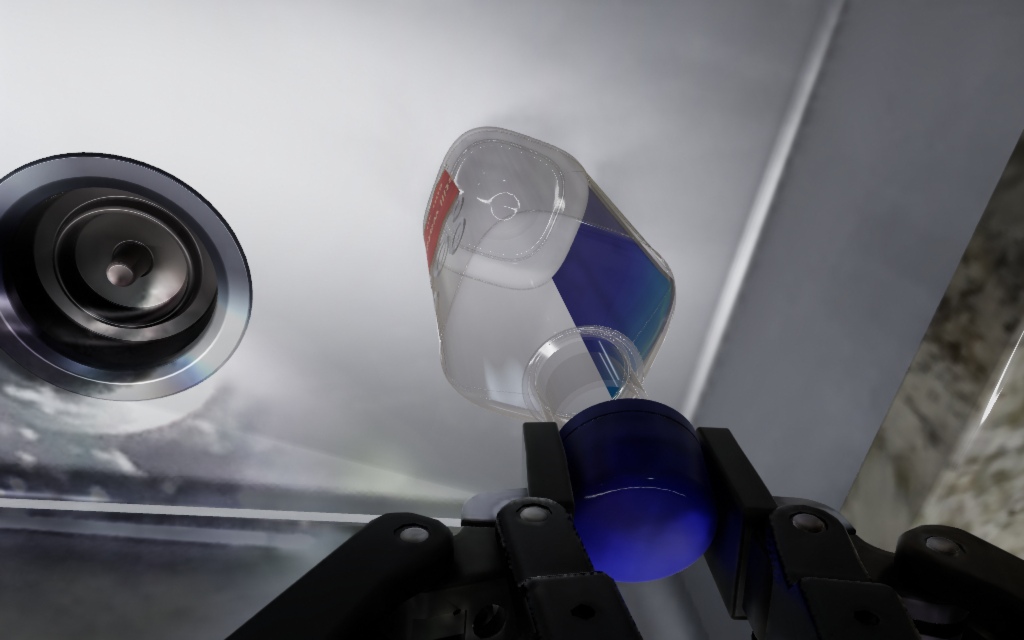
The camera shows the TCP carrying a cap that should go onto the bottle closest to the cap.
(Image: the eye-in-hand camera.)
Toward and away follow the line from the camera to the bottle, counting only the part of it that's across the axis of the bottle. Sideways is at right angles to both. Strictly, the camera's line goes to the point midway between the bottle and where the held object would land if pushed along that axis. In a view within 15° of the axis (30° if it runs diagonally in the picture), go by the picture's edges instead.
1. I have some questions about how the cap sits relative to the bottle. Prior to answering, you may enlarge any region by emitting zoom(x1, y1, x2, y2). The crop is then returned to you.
zoom(480, 250, 840, 610)
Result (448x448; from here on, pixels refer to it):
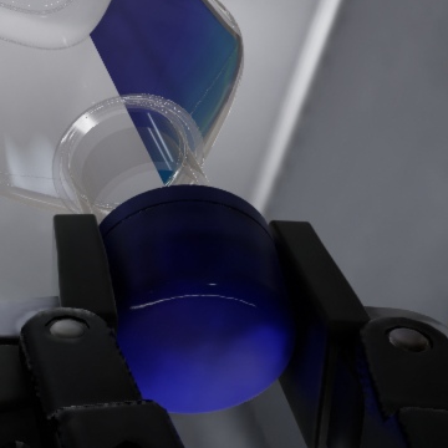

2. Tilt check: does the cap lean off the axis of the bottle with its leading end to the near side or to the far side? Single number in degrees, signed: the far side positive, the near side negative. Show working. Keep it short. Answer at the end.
Leading end at (180, 255)
20 mm back along its center line: (195, 346)
If it were straight, that would be at (216, 333)
The difference has a component of 6.1 px to the far side
At about 4.97 px/mm, that's 6.1 / 4.97 = 1.2 mm
Its tail end leans asin(1.2 / 20) = 3° that way, so its leading end points to the near side
Answer: -3

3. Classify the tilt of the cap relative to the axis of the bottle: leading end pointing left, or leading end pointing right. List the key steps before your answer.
Leading end at (180, 255)
20 mm back along its center line: (195, 346)
If it were straight, that would be at (216, 333)
The difference has a component of 25.2 px left
At about 6.62 px/mm, that's 25.2 / 6.62 = 3.8 mm
Its tail end leans asin(3.8 / 20) = 11° that way, so its leading end points right
Answer: right

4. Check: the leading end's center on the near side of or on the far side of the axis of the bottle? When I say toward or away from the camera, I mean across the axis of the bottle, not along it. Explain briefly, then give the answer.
Leading end at (180, 255), bottle at (153, 219)
Gap along the axis ≈ 20.5 mm
Pushed straight on, it lands at (150, 190)
Its miss has a component of 27.1 px to the near side
Scale that way ≈ 4.34 px/mm
Offset = 27.1 / 4.34 = 6.2 mm
Answer: near side

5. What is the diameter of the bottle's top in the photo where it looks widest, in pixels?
132 px

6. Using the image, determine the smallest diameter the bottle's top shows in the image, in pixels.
106 px

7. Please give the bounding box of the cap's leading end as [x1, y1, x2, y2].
[87, 183, 273, 319]

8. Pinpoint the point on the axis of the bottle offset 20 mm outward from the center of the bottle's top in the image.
(182, 283)

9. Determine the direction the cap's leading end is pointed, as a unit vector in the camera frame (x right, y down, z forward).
[0.00, -0.55, 0.83]

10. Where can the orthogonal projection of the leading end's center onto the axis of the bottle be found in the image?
(183, 285)
